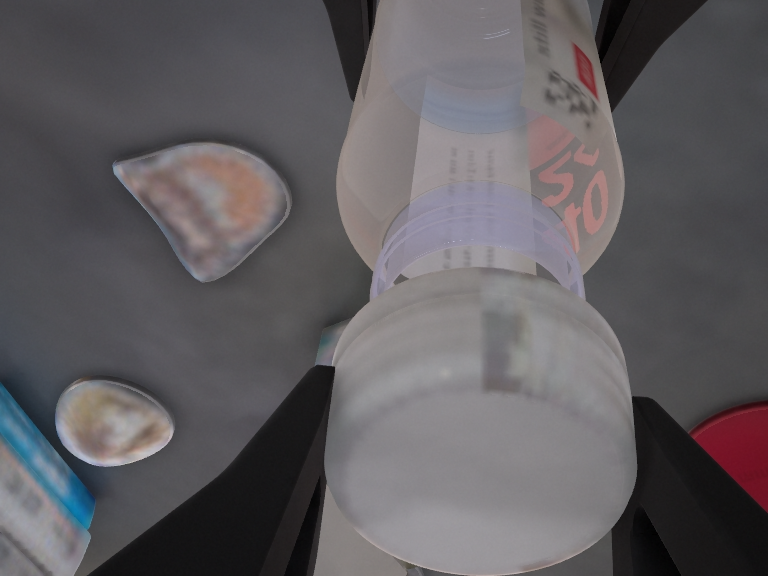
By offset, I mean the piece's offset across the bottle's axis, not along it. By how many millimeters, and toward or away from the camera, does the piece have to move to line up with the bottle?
7.5 mm away from the camera.

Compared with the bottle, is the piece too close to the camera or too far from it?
Too close
